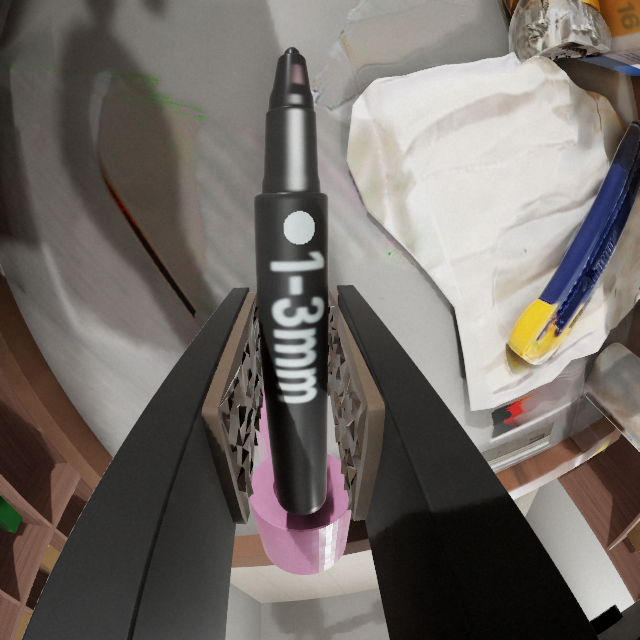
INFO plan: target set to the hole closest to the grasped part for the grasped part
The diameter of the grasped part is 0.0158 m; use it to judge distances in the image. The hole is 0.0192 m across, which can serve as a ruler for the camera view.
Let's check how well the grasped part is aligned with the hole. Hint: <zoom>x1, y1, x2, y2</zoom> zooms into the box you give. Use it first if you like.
<zoom>190, 320, 440, 570</zoom>
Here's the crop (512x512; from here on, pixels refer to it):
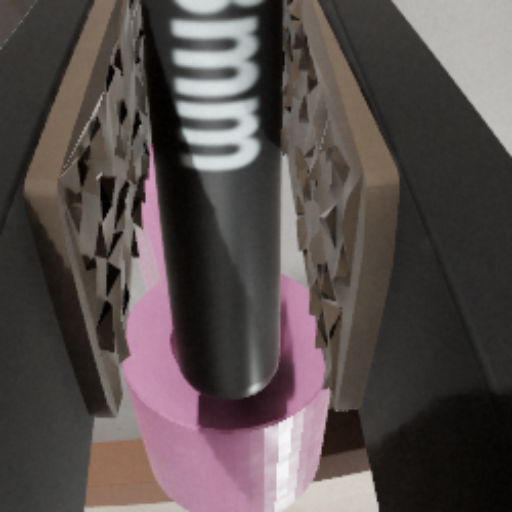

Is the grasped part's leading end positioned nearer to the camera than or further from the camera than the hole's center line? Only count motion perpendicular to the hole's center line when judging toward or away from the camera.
nearer

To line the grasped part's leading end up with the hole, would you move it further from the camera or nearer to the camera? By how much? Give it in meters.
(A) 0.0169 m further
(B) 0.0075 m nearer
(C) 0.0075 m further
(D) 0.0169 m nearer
C

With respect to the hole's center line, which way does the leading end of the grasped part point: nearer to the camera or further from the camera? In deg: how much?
6° nearer

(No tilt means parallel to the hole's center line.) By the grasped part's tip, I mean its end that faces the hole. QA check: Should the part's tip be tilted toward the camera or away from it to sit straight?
The tip should be tilted 6° away from the camera.
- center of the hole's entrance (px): [227, 338]
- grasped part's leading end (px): [228, 366]
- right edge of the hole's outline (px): [285, 335]
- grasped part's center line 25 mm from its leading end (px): [222, 249]
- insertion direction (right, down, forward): [-0.01, 0.91, 0.42]
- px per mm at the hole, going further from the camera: 4.7
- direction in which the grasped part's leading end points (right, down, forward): [0.00, 0.95, 0.31]
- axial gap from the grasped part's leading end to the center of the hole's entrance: 0.0026 m
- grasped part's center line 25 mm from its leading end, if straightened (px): [223, 262]
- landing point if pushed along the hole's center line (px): [229, 374]
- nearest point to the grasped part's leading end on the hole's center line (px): [227, 329]
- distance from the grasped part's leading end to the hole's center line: 0.0075 m
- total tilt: 6°
